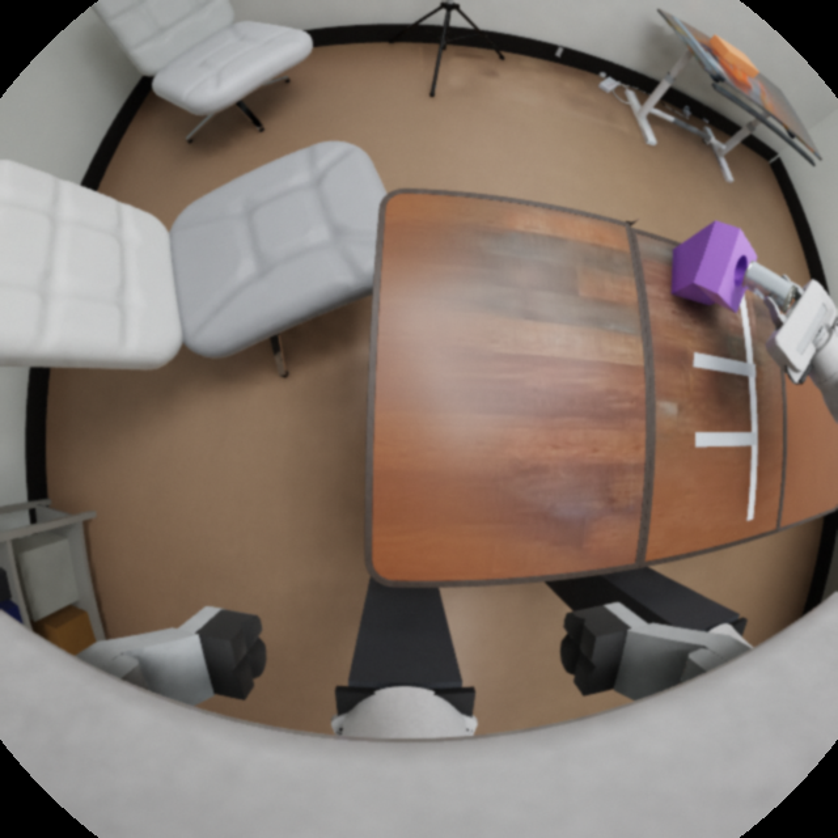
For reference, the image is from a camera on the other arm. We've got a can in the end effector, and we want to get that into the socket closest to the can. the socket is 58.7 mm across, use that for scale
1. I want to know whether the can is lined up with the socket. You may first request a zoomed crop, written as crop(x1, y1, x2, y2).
crop(698, 200, 838, 340)
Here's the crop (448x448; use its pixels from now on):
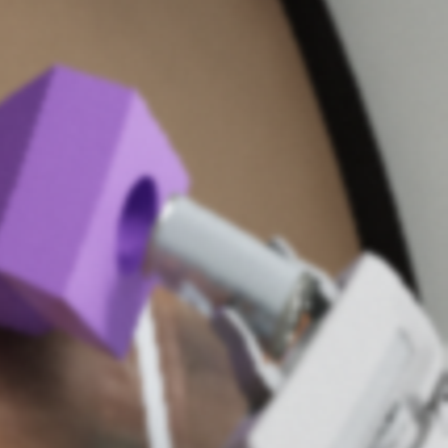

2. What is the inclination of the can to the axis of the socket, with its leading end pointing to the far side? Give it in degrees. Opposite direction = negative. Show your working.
If it were straight, the can would be seen about 69° from end-on
It's seen about 75° from end-on
Its tail end leans 75 - 69 = 6° to the far side, so its leading end points to the near side
Answer: -6

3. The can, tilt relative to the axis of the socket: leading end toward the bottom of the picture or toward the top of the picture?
Up

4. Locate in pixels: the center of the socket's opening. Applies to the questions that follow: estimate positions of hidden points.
[137, 225]

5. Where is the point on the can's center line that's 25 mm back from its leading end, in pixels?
[199, 257]

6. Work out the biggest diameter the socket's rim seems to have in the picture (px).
102

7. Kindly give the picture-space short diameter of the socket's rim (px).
37

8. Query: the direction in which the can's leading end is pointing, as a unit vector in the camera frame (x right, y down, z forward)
[-0.41, -0.62, 0.67]

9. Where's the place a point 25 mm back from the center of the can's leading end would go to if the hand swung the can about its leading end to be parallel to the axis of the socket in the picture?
[199, 252]

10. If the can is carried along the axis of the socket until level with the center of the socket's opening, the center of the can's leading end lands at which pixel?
[137, 224]
